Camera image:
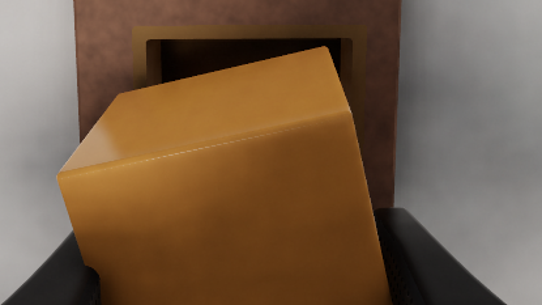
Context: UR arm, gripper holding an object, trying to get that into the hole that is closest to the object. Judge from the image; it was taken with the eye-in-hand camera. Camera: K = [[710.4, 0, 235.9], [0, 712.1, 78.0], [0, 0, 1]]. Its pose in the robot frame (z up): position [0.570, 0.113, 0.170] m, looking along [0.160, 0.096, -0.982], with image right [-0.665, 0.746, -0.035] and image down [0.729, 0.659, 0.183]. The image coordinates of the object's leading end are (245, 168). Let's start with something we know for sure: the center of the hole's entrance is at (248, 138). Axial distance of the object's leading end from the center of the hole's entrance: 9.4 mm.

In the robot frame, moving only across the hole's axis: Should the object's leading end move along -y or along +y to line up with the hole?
-y

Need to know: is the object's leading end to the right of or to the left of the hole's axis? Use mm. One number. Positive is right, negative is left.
-0.3

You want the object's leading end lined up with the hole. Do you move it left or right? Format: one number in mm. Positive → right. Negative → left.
0.3

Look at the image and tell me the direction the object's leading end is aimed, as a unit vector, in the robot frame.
[-0.06, -0.04, -1.00]

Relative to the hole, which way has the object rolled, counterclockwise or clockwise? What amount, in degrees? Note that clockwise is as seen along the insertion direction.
Counterclockwise, 13 degrees

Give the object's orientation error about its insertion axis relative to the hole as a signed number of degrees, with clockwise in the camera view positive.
-13°

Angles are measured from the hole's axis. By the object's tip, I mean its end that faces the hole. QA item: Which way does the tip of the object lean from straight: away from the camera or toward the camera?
The tip leans 4° toward the camera.

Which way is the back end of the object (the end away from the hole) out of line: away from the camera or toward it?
Away from the camera

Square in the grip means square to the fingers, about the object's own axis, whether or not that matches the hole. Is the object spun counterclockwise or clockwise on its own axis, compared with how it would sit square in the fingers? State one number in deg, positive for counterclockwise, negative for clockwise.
14

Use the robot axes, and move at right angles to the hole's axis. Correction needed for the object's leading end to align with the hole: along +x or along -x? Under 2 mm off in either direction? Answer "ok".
-x

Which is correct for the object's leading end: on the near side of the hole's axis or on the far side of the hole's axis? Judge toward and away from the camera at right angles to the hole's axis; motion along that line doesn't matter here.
Far side

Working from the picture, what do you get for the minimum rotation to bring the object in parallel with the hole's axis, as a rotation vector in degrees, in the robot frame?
[2, -4, 0]

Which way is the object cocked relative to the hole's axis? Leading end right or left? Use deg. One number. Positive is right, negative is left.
0

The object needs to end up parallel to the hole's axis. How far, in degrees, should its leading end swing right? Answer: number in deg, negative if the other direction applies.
0
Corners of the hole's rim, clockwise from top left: (145, 38), (353, 38), (347, 235), (150, 233)
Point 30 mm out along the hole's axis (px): (245, 188)
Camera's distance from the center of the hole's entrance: 14.4 cm
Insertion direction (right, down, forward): [0.04, -0.18, 0.98]
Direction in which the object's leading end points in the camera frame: [0.05, -0.25, 0.97]
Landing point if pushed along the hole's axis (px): (246, 154)
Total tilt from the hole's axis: 4 degrees
